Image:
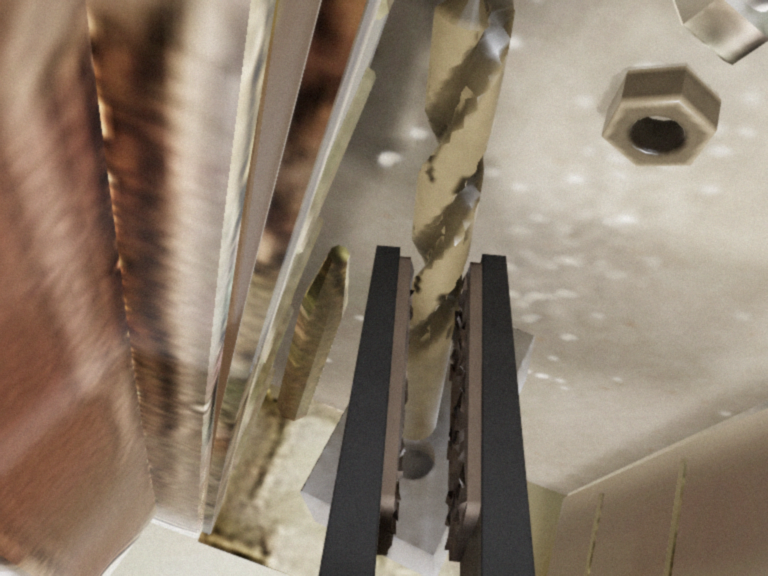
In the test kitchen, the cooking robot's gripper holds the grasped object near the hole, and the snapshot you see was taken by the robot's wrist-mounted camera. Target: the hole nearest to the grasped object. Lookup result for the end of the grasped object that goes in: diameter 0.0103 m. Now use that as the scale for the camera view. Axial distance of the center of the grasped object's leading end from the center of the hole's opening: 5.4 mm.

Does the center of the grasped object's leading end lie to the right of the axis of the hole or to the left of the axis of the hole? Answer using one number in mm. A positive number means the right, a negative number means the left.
1
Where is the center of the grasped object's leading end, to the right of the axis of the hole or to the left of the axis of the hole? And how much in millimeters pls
right, 1 mm
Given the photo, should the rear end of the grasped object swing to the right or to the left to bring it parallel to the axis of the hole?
left
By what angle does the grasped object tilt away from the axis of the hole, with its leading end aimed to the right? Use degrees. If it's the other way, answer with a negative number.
-6
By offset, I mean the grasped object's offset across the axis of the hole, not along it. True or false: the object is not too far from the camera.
False
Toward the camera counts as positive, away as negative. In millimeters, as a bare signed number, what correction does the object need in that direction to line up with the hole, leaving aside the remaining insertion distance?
7
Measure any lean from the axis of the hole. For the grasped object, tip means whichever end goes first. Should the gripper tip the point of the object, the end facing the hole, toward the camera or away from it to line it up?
Away from it
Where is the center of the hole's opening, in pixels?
(412, 457)
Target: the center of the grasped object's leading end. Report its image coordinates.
(414, 422)
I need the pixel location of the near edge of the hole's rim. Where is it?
(414, 479)
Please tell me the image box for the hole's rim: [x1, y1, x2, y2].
[389, 435, 435, 479]
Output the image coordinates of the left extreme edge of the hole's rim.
(389, 459)
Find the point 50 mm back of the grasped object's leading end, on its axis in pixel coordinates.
(432, 301)
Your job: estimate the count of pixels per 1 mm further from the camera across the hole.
4.0
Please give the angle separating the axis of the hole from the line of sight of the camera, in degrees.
18°
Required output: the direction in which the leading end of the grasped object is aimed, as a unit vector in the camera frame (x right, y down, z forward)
[-0.04, 0.59, 0.81]
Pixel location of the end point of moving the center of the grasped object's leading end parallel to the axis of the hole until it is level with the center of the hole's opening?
(415, 429)
